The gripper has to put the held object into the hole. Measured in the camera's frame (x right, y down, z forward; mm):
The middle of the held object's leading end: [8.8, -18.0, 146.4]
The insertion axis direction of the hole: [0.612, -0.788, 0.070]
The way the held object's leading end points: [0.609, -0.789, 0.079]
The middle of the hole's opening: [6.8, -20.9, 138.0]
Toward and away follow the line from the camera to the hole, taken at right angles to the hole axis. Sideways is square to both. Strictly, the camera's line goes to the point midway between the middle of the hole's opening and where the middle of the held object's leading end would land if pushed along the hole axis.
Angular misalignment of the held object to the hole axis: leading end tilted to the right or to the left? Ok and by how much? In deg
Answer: 0 degrees
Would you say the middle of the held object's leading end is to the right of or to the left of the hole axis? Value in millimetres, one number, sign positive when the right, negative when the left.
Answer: +3.8
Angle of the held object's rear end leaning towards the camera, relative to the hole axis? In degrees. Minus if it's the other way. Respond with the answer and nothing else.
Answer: +1
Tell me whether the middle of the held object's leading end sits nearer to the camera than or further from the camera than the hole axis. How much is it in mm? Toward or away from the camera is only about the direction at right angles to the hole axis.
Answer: further, 8.3 mm
